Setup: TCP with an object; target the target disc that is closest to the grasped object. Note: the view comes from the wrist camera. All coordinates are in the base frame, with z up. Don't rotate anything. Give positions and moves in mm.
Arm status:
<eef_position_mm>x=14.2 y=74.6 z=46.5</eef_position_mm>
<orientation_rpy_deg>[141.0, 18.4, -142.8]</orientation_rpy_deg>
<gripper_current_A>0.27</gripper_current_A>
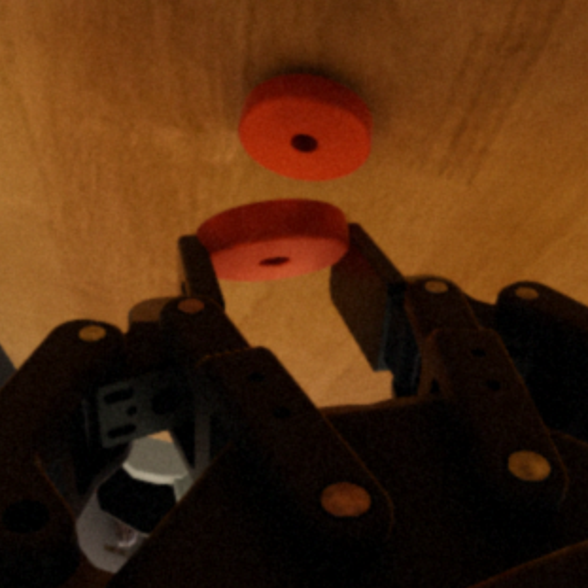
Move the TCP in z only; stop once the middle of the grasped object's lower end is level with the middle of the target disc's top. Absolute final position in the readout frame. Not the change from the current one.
x=14.2 y=74.6 z=16.0
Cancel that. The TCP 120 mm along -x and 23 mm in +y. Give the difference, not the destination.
x=-120.0 y=23.0 z=0.0
